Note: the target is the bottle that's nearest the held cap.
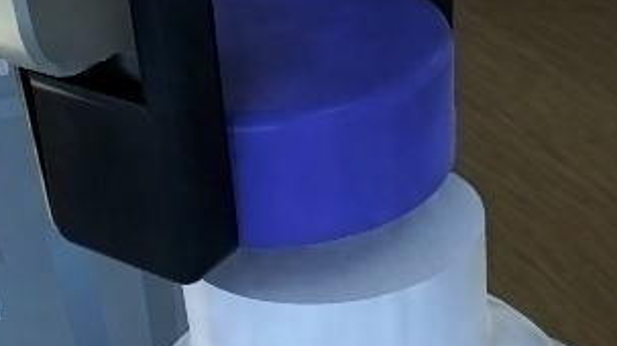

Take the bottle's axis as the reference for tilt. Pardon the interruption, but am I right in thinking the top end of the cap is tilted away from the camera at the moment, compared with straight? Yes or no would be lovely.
No
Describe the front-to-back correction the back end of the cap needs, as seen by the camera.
Leaning away from the camera
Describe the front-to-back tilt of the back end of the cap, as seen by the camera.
Leaning toward the camera
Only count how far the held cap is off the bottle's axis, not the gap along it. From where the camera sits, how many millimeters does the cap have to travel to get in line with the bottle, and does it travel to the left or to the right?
4.8 mm, to the right
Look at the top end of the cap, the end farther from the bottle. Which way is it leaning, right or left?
Right
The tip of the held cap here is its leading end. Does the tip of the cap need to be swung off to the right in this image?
Yes.
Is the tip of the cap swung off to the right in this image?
No.
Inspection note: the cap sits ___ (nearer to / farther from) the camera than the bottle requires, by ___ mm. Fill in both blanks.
Farther from, 3.8 mm
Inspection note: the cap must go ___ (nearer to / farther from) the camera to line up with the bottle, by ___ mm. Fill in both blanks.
Nearer to, 3.8 mm
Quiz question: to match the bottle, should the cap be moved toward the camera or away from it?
Toward it
